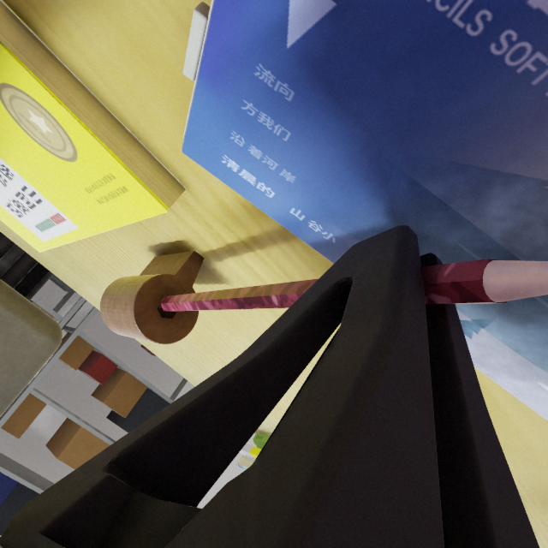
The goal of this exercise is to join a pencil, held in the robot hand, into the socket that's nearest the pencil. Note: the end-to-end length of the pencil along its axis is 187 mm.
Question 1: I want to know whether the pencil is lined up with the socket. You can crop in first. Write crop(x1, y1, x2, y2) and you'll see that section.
crop(140, 250, 240, 350)
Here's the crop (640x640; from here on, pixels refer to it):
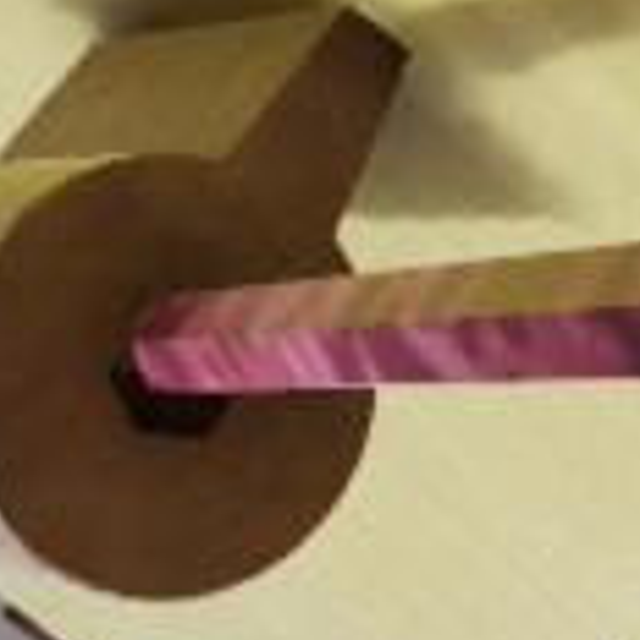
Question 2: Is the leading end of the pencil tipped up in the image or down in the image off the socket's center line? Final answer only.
Down
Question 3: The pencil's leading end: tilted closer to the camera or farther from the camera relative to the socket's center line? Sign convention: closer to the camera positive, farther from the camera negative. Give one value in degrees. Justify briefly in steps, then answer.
If it were straight, the pencil would be seen about 23° from end-on
It's seen about 16° from end-on
Its tail end leans 23 - 16 = 7° closer to the camera, so its leading end points farther from the camera
So: -7
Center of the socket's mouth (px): [175, 376]
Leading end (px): [180, 344]
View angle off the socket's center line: 23°
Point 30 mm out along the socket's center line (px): [373, 391]
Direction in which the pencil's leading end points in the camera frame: [-0.47, 0.07, 0.88]
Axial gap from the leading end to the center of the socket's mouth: 3.1 mm
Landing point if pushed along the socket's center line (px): [162, 343]
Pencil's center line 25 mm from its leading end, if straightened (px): [344, 353]
